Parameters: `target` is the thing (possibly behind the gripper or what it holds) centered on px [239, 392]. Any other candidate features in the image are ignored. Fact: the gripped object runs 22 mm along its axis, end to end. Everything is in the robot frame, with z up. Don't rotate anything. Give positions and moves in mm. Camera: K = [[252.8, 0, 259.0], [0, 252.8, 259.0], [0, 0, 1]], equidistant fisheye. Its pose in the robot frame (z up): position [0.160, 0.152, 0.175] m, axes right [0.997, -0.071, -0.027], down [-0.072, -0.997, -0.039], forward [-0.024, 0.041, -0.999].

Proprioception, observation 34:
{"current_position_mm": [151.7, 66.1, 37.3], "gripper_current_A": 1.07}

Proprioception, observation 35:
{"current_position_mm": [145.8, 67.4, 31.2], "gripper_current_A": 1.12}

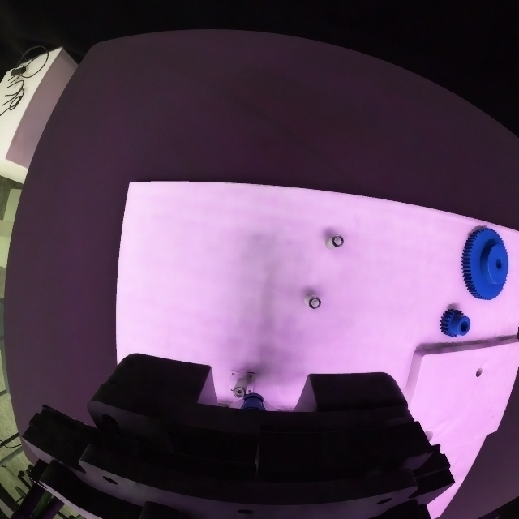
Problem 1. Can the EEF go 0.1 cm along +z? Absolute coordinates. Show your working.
Now at [145.8, 67.4, 31.2]
Move by [0.0, 0.0, 1.0]
x: 145.8 + 0.0 = 145.8
y: 67.4 + 0.0 = 67.4
z: 31.2 + 1.0 = 32.2
Answer: [145.8, 67.4, 32.2]
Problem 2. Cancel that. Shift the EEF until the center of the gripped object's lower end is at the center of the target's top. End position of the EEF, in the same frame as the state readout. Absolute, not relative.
[136.8, 72.3, 28.2]
